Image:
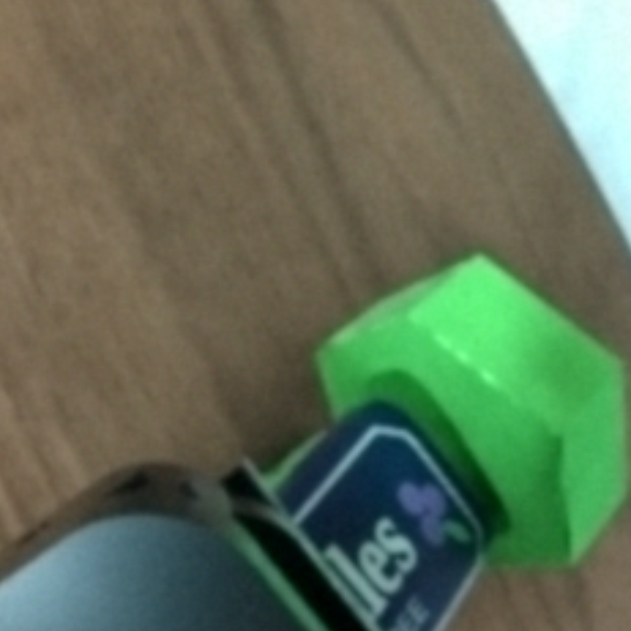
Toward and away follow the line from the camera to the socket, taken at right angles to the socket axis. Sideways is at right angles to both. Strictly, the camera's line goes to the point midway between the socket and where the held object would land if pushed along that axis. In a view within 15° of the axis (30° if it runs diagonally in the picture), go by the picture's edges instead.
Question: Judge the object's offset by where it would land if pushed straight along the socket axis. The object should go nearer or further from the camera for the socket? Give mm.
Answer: Nearer, 5.1 mm.
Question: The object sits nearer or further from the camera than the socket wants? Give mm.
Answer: Further, 5.1 mm.
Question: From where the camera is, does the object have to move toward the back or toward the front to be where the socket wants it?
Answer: front
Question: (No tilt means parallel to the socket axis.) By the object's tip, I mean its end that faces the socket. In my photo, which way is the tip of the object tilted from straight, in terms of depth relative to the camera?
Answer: Away from the camera
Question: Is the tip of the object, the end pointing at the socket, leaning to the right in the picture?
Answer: No
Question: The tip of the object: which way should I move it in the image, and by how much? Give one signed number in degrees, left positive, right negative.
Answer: -7°
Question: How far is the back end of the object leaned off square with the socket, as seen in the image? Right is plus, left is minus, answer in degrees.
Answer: 7°
